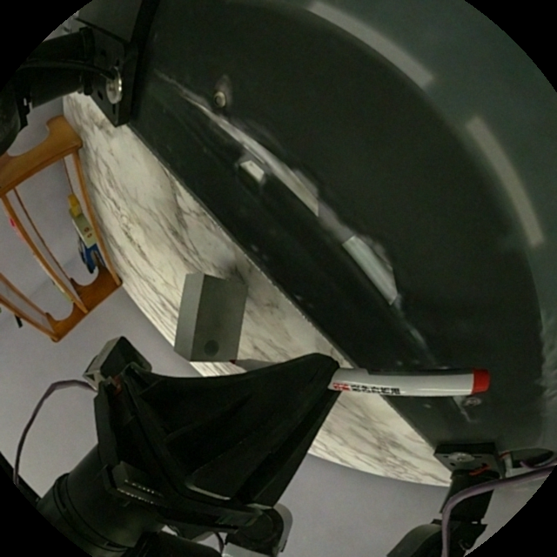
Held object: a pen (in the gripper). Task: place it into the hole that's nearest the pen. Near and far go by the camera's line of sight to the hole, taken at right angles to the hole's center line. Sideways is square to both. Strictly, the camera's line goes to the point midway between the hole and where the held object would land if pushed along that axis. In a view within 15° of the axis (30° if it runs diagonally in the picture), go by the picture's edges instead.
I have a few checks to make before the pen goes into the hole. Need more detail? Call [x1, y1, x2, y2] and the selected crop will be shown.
[170, 310, 270, 410]
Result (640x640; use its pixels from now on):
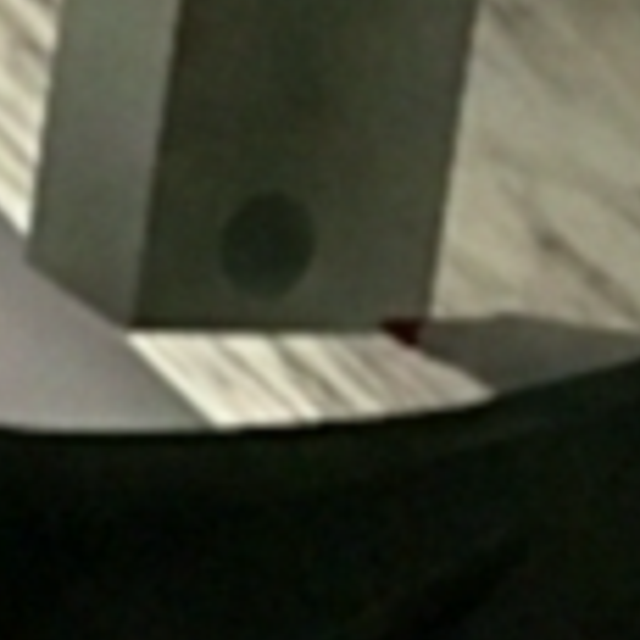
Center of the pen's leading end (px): (382, 327)
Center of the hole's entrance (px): (269, 245)
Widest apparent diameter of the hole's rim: 111 px
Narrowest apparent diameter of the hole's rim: 93 px
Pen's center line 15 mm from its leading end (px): (496, 351)
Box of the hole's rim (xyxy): [220, 190, 316, 299]
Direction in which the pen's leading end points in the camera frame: [-0.83, 0.08, 0.56]
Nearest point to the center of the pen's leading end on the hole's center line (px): (389, 300)
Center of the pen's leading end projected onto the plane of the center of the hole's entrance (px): (262, 269)

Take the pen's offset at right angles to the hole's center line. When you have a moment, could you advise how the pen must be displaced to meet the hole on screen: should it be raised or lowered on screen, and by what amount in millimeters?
Raised, 3 mm

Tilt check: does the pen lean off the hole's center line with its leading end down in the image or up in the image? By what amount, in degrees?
8.8° down

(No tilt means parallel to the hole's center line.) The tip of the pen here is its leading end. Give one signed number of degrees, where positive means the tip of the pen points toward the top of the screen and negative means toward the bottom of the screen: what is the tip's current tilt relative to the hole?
-8.8

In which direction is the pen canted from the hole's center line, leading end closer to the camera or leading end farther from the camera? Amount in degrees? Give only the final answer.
4.8° closer

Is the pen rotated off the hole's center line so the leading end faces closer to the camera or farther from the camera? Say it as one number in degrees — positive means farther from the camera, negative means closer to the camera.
-4.8
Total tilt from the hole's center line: 10.0°
